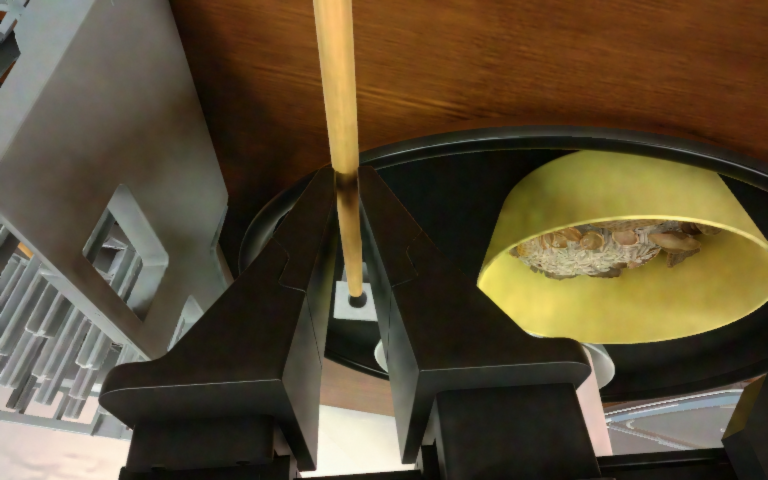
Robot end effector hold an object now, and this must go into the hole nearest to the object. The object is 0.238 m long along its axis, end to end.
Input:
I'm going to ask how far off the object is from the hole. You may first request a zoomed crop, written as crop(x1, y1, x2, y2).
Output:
crop(300, 250, 400, 350)
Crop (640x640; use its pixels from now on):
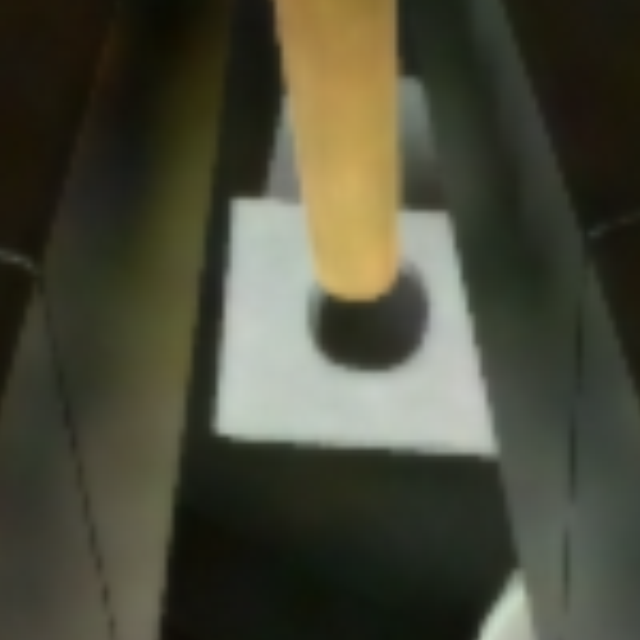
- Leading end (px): [356, 262]
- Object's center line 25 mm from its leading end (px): [349, 169]
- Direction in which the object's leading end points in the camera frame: [-0.03, 0.36, 0.93]

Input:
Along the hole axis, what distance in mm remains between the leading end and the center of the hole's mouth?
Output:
Unclear from nearly end-on: about 0 to 28 mm. A side view would help.
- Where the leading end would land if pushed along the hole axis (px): [364, 281]
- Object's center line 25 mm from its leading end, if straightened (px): [347, 237]

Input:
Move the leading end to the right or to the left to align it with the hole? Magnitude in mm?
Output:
0.4 mm right

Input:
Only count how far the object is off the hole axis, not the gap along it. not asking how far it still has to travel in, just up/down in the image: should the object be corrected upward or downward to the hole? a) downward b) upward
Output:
a

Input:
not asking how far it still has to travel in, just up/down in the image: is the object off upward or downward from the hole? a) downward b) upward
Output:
b

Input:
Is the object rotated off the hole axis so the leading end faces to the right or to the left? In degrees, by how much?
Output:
0 degrees

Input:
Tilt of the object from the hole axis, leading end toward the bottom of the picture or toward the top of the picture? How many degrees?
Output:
12 degrees down

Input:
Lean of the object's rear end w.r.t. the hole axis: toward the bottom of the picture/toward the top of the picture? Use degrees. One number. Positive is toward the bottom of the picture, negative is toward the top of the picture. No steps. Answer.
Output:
-12
